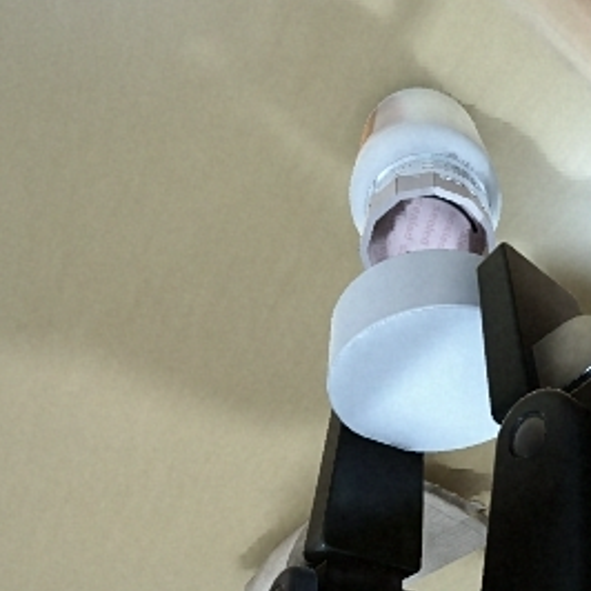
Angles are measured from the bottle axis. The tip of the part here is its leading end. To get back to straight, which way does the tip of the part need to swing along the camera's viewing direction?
Away from the camera
